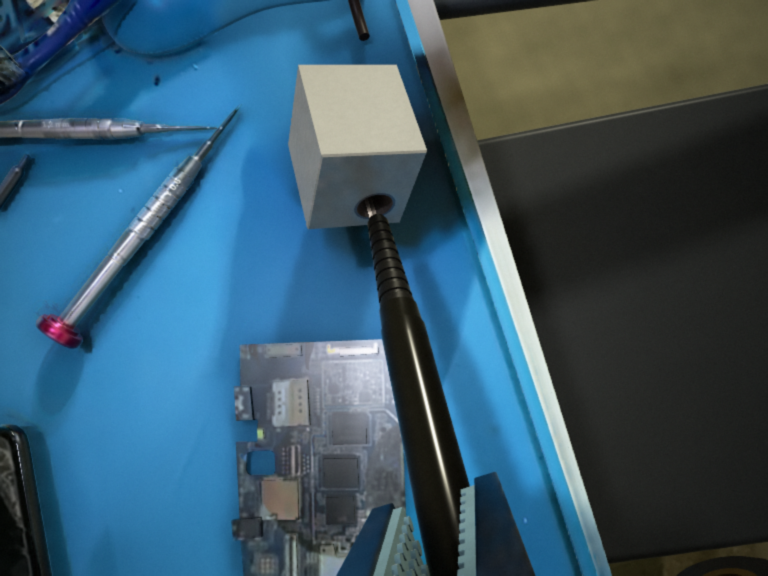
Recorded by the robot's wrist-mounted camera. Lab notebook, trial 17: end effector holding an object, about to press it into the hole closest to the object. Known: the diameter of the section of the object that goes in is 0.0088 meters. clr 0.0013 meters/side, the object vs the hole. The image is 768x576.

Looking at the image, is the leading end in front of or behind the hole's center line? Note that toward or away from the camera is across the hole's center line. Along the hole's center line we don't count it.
Behind
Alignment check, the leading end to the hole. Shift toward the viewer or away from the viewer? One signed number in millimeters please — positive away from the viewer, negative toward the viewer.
-2.6
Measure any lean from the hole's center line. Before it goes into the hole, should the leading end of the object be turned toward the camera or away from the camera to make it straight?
toward
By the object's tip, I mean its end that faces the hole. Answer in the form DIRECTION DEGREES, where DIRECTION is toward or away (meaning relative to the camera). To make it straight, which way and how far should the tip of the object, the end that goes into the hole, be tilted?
toward 12
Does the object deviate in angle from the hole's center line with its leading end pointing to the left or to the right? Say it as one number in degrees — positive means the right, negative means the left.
2
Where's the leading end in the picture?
[376, 219]
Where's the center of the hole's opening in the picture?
[374, 206]
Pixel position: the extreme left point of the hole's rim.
[357, 211]
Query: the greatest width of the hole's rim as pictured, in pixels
37 px
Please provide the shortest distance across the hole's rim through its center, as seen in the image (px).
21 px
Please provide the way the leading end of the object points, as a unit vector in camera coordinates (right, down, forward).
[-0.17, -0.75, 0.64]
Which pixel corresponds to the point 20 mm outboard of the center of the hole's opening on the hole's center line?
[390, 260]
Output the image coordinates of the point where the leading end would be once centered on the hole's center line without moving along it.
[377, 214]
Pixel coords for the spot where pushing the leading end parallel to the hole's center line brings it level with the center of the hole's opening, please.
[374, 211]
